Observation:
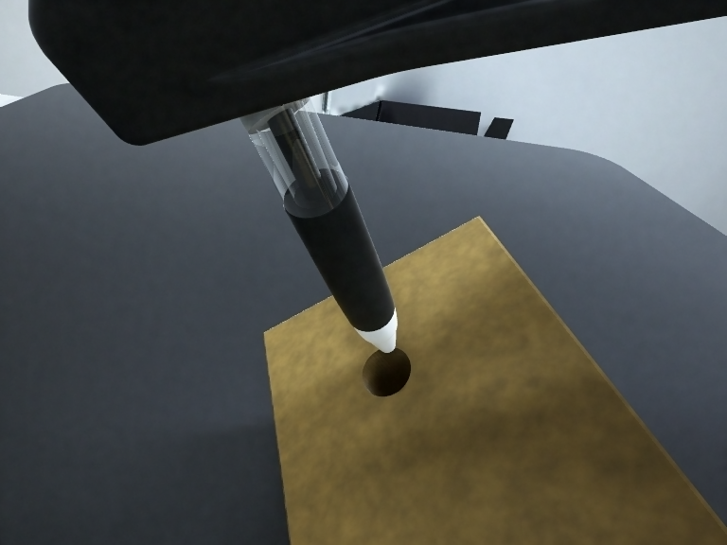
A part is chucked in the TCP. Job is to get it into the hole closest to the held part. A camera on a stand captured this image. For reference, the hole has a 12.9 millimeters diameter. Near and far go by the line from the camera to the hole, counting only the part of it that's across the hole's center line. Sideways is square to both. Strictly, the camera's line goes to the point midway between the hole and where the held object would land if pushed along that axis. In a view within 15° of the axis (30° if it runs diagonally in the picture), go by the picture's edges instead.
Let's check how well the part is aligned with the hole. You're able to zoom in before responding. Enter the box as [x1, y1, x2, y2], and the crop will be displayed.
[280, 240, 450, 410]
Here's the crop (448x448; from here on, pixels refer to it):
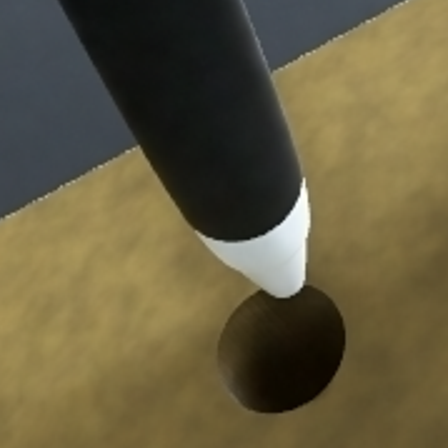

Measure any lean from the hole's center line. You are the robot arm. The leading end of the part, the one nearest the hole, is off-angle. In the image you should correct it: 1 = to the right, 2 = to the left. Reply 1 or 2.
1

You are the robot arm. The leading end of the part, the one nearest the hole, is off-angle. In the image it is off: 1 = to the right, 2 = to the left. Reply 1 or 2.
2

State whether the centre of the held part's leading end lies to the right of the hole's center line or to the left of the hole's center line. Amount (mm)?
4.4 mm right

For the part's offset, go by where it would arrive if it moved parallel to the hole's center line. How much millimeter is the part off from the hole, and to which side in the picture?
4.4 mm to the right

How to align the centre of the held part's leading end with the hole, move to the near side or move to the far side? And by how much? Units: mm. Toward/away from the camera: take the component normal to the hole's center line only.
3.6 mm to the near side

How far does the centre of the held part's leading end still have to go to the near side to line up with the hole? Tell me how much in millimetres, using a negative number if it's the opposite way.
3.6

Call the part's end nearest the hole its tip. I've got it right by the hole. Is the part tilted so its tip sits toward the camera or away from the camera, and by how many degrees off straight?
Tip away from the camera, 9°
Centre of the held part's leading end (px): x=284, y=279
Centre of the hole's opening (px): x=279, y=345
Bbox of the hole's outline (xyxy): [217, 282, 345, 413]
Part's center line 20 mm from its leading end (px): x=235, y=174
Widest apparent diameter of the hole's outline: 140 px
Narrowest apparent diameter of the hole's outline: 119 px
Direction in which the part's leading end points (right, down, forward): [0.24, 0.56, 0.79]
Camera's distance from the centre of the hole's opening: 10.6 cm
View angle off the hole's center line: 32°
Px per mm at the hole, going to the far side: 9.3
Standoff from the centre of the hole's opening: 2.2 mm
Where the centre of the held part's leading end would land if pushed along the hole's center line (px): x=292, y=289
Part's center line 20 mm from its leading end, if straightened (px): x=193, y=170
